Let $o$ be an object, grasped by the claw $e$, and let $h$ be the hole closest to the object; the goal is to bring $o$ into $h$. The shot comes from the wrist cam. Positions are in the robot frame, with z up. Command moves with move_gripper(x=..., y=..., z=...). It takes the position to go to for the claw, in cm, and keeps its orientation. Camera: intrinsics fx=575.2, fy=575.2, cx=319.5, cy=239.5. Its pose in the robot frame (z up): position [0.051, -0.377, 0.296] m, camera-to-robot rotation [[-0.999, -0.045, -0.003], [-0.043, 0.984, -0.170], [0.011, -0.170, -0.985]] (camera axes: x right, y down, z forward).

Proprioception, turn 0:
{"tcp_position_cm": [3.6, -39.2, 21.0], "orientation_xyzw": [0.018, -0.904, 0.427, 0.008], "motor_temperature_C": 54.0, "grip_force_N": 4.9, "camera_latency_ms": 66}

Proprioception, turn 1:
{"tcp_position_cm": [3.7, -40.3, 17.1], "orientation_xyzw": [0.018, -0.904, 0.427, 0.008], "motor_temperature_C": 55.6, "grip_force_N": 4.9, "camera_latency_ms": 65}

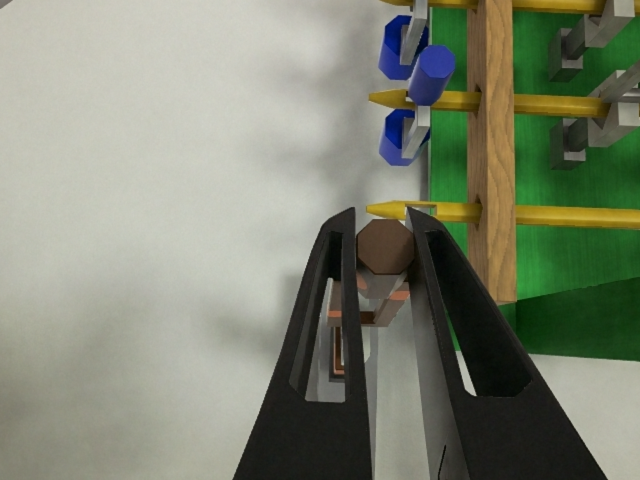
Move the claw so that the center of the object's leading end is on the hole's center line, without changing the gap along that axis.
move_gripper(x=3.5, y=-40.1, z=17.1)
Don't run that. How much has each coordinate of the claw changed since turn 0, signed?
[0.1, -1.1, -3.9]
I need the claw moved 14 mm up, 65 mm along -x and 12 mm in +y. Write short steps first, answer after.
Now at [3.7, -40.3, 17.1]
Move by [-6.5, 1.2, 1.4]
x: 3.7 - 6.5 = -2.8
y: -40.3 + 1.2 = -39.1
z: 17.1 + 1.4 = 18.5
Final answer: move_gripper(x=-2.8, y=-39.1, z=18.5)
